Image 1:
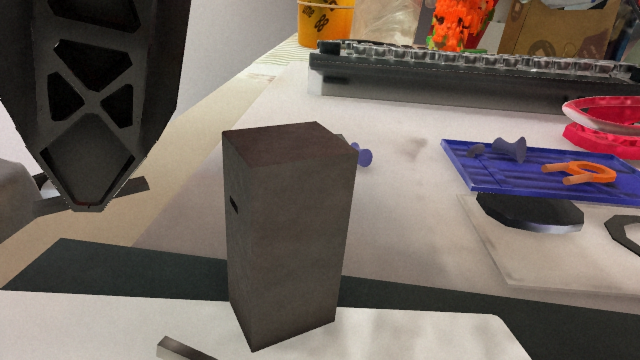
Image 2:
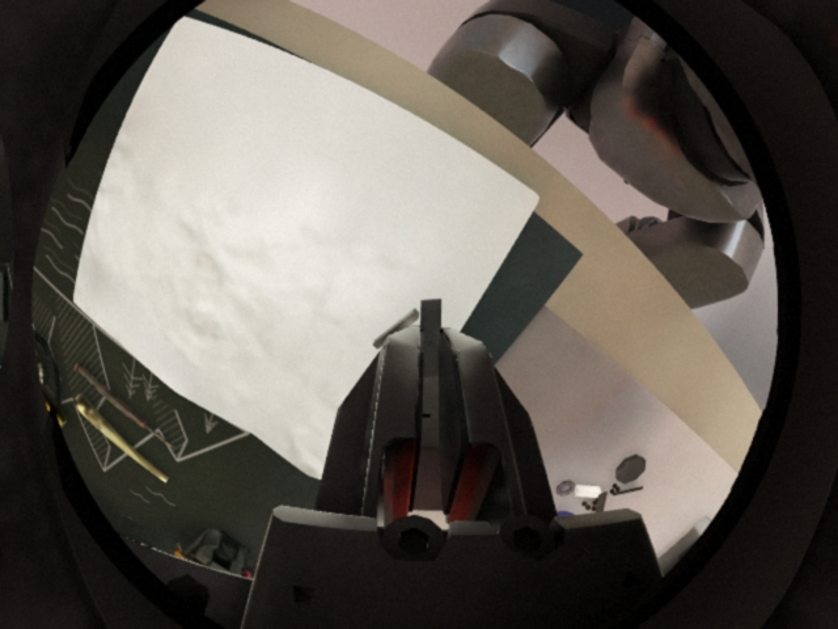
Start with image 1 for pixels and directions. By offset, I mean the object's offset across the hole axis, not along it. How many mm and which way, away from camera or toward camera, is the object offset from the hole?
2.5 mm toward the camera.

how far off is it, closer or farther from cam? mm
closer, 2.5 mm

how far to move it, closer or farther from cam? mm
farther, 2.5 mm

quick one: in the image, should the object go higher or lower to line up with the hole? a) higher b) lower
b

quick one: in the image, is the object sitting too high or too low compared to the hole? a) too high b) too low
a

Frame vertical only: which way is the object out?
Toward the top

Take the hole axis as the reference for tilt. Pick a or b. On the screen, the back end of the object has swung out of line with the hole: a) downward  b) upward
a
